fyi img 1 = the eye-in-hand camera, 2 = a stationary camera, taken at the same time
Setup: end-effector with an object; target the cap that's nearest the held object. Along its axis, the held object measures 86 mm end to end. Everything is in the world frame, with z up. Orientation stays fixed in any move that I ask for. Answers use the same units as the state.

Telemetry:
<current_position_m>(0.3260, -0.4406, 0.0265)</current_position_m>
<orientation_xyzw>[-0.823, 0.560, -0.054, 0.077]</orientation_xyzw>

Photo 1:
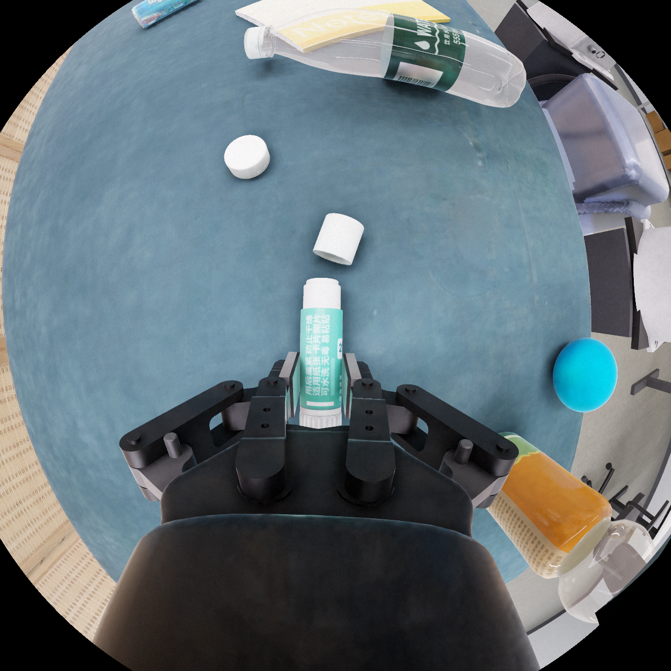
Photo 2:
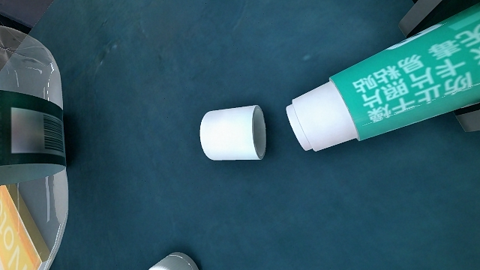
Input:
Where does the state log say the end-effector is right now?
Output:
(0.3260, -0.4406, 0.0265)
